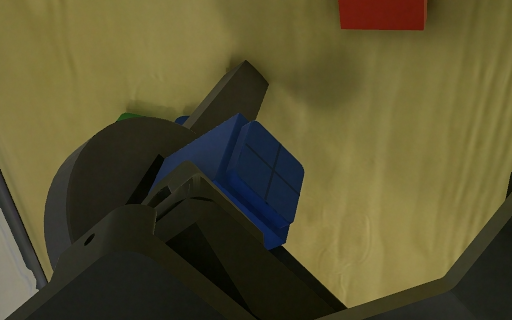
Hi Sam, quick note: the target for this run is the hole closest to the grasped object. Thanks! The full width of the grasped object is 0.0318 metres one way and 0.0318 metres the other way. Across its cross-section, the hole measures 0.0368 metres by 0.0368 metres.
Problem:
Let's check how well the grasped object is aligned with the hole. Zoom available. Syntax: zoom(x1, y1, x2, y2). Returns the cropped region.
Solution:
zoom(10, 30, 300, 320)
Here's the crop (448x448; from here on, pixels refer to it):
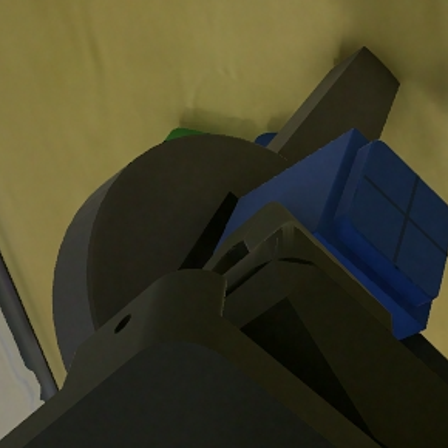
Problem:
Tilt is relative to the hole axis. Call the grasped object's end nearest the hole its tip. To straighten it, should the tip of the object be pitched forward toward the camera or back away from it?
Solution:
The tip should be pitched back away from the camera.
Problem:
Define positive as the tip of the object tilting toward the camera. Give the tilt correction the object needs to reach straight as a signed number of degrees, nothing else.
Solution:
-5
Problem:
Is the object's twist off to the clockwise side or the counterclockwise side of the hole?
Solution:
counterclockwise
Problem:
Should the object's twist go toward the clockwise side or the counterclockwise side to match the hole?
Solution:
clockwise
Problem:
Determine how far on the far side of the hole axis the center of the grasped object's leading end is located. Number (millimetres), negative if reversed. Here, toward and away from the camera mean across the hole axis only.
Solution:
0
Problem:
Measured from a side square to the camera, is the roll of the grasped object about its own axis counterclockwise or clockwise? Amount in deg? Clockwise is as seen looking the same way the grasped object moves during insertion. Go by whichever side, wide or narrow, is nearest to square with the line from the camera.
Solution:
31° counterclockwise
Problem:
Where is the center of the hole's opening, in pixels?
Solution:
(253, 295)
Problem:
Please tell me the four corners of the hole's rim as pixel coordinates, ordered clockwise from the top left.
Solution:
(229, 190), (336, 288), (279, 406), (156, 303)
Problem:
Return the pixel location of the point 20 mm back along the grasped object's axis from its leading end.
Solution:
(327, 257)
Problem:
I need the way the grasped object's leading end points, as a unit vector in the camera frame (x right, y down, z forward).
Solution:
[-0.72, 0.39, 0.58]
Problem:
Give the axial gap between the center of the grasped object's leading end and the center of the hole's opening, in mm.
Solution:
6
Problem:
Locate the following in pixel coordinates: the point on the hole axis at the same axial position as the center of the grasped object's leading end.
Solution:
(268, 288)
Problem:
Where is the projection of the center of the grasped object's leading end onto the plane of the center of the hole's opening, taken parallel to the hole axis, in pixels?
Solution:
(253, 296)
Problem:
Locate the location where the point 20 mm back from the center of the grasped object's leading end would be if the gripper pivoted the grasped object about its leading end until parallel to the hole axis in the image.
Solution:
(322, 261)
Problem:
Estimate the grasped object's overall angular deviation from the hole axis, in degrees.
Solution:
6
